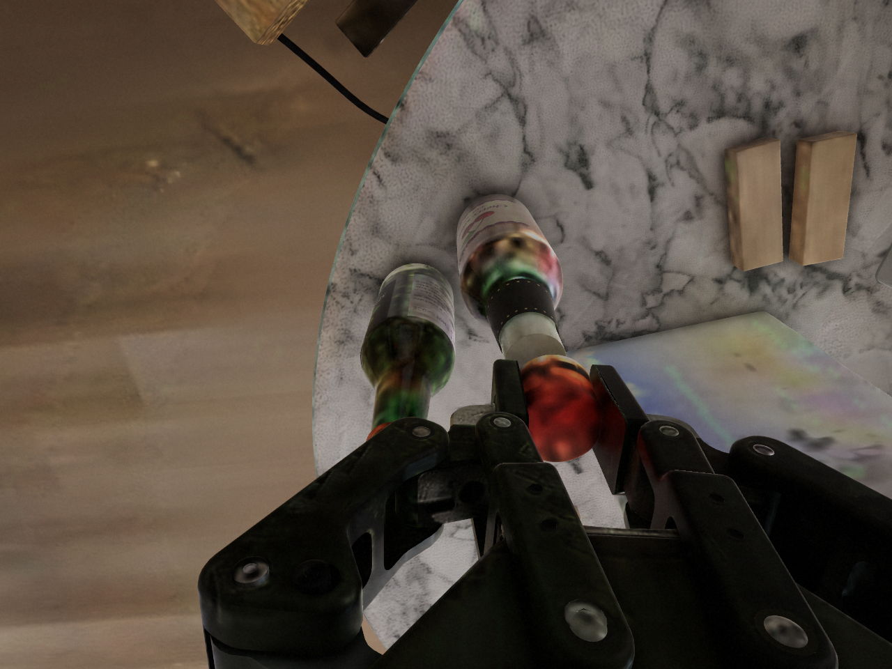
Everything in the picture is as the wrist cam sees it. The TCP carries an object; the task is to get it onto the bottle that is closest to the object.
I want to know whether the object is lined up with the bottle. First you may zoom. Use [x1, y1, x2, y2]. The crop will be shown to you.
[480, 290, 640, 450]
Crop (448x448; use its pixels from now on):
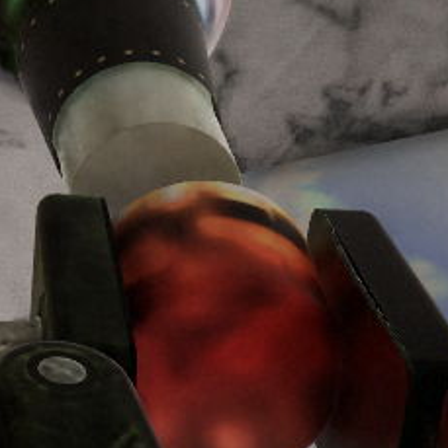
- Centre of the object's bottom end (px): [197, 280]
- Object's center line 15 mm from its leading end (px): [217, 354]
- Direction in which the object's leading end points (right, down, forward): [0.04, -0.41, 0.91]
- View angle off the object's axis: 31 degrees

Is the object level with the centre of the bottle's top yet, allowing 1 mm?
No
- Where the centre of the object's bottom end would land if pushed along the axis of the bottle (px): [169, 195]

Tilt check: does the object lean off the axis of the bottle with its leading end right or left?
Right

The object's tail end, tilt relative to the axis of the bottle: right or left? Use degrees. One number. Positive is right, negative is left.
-2

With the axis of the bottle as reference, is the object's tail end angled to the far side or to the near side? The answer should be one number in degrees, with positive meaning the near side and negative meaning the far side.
2
